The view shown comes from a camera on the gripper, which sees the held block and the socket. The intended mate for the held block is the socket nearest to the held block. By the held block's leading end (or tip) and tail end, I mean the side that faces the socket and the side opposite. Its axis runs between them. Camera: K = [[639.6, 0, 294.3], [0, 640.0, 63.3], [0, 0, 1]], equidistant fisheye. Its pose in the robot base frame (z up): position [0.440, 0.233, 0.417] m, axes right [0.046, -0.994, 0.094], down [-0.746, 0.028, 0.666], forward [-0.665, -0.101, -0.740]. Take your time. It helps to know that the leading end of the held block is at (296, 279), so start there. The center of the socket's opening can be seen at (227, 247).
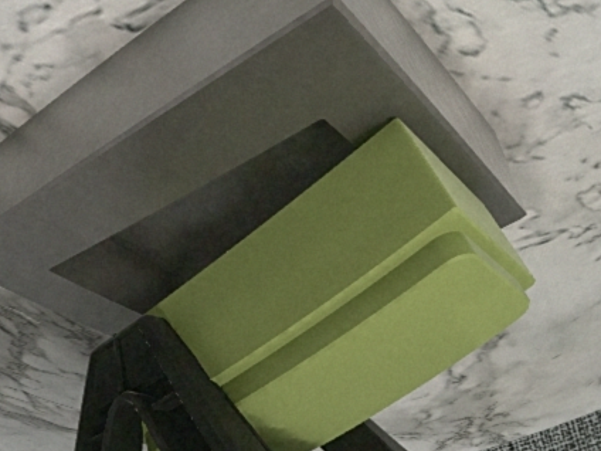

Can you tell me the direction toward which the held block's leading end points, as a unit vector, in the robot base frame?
[-0.15, 0.19, -0.97]
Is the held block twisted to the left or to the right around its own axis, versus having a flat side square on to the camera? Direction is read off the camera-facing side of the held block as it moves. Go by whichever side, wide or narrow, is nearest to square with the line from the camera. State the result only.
left
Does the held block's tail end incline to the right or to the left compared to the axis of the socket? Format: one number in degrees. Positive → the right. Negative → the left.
11
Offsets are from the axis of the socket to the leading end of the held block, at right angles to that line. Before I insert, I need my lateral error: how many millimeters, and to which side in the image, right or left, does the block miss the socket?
11.4 mm, right
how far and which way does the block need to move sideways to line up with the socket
11.4 mm left
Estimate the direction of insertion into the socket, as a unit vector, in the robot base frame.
[0.00, 0.00, -1.00]
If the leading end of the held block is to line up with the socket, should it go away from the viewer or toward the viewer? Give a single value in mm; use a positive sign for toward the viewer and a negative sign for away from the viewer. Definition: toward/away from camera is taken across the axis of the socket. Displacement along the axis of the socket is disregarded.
-1.2
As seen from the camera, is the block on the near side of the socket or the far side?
near
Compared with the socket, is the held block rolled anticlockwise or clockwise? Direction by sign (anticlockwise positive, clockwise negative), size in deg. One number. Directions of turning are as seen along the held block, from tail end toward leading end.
0
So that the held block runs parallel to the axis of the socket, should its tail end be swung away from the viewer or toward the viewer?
away
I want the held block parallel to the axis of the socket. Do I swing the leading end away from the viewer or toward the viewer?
toward
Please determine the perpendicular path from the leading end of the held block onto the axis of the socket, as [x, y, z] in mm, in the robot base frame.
[-1.6, 11.4, 0.0]
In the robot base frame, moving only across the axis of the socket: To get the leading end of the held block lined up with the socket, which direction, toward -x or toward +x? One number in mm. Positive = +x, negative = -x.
-1.6
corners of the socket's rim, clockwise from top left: (47, 269), (322, 117), (428, 211), (168, 326)
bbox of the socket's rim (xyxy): [47, 117, 428, 326]
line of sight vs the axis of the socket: 58 deg
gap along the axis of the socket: 8.1 mm
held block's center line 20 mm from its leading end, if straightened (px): (308, 388)
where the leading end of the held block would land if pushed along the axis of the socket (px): (292, 239)
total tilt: 14 deg
